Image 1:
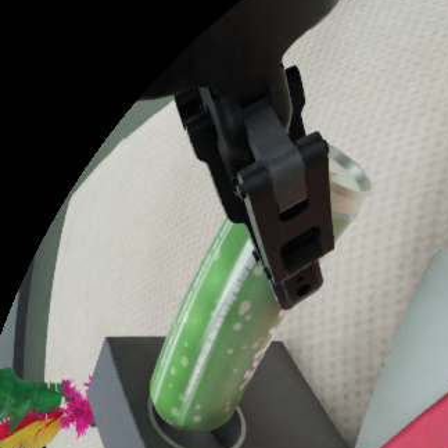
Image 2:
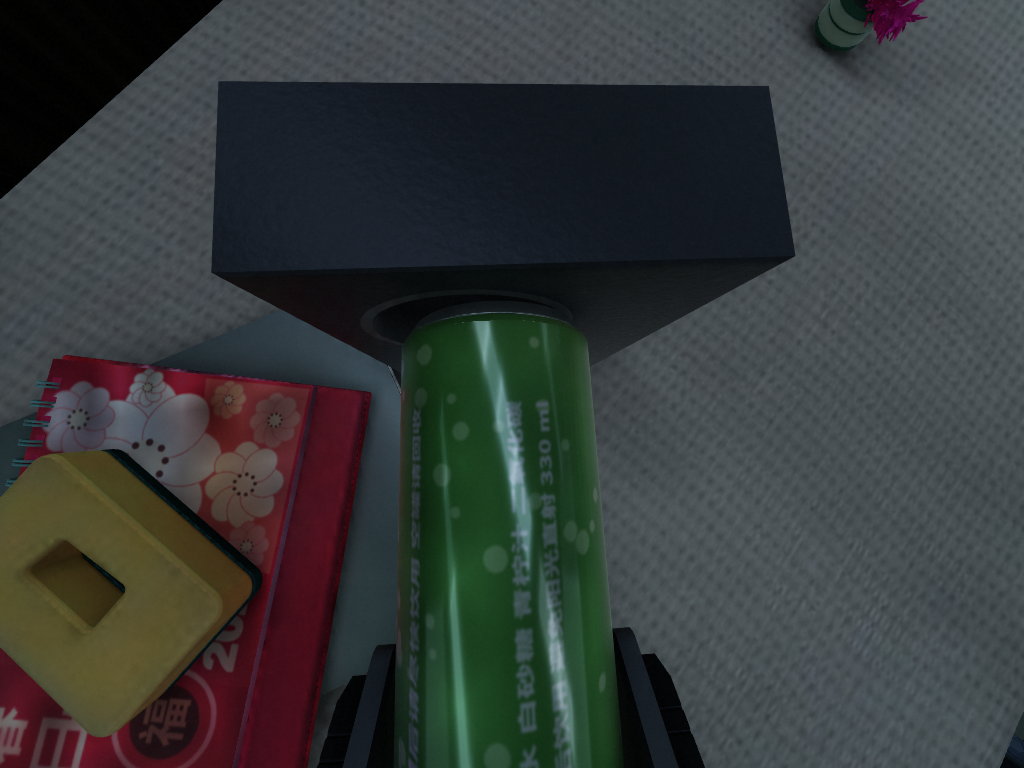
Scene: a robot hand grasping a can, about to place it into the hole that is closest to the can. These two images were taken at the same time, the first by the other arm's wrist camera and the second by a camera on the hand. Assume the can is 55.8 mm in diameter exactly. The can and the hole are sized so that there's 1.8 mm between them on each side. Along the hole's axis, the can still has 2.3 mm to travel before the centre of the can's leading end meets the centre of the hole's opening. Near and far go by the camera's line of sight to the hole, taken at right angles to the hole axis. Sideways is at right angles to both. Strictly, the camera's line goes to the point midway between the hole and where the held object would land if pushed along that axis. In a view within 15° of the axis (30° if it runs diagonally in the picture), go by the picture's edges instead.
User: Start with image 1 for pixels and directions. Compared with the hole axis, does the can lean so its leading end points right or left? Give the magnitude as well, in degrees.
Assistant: right, 2 deg
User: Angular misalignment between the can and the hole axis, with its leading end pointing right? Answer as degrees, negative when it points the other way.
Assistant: +2
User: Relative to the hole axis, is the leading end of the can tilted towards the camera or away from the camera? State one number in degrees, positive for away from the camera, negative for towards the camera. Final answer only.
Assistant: +4
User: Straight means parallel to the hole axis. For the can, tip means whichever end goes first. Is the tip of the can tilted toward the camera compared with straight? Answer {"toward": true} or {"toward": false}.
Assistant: {"toward": false}
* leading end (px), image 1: [190, 401]
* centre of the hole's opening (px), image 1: [198, 414]
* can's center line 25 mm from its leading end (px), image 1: [205, 365]
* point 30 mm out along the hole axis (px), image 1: [219, 370]
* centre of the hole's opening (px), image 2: [470, 329]
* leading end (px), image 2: [495, 331]
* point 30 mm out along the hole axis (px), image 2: [475, 421]
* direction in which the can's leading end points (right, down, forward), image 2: [-0.04, -0.98, 0.18]
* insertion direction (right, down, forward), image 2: [-0.06, -0.99, 0.10]
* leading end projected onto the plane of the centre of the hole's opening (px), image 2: [495, 324]
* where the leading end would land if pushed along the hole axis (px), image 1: [188, 405]
